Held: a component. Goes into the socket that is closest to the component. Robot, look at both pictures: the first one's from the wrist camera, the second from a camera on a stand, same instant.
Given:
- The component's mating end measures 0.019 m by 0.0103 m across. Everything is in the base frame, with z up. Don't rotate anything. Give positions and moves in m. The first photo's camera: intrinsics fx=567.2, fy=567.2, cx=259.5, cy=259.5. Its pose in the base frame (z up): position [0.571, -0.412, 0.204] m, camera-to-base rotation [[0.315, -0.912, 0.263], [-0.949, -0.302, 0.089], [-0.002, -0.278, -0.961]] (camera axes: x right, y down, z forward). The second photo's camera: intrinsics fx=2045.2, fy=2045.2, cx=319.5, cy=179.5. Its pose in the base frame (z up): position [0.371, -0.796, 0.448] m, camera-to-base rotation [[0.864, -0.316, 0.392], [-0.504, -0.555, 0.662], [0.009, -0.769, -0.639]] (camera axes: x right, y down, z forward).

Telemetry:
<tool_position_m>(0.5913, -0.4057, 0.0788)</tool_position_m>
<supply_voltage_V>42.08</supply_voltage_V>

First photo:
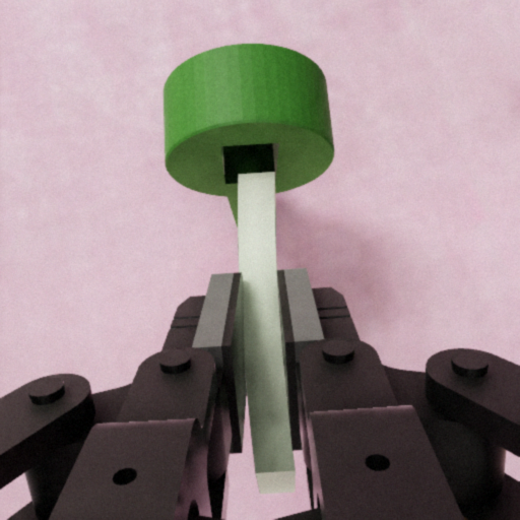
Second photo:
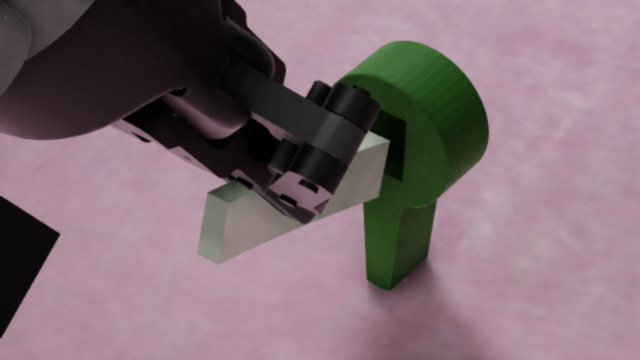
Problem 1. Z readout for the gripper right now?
0.0788 m
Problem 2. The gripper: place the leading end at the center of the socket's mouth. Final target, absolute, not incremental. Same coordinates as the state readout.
(0.5989, -0.4009, 0.0804)
